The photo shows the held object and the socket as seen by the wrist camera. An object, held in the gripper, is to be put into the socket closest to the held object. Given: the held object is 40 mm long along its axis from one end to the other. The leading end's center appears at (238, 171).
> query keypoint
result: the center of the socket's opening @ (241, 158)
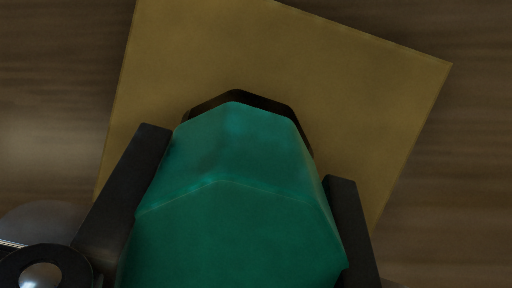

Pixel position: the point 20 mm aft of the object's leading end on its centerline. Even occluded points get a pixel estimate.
(235, 214)
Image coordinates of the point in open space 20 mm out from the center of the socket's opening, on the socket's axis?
(234, 186)
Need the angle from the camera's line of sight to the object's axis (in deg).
27 degrees
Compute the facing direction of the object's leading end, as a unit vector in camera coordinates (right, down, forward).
[-0.01, -0.40, 0.92]
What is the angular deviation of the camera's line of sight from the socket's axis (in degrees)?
20 degrees
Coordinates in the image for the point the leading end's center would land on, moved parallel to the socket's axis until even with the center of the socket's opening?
(241, 160)
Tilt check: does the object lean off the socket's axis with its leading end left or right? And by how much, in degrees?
left, 4 degrees
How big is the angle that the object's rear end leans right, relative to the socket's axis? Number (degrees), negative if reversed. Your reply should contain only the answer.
4
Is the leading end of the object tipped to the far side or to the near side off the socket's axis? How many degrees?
near side, 5 degrees
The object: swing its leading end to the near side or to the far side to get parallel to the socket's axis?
far side
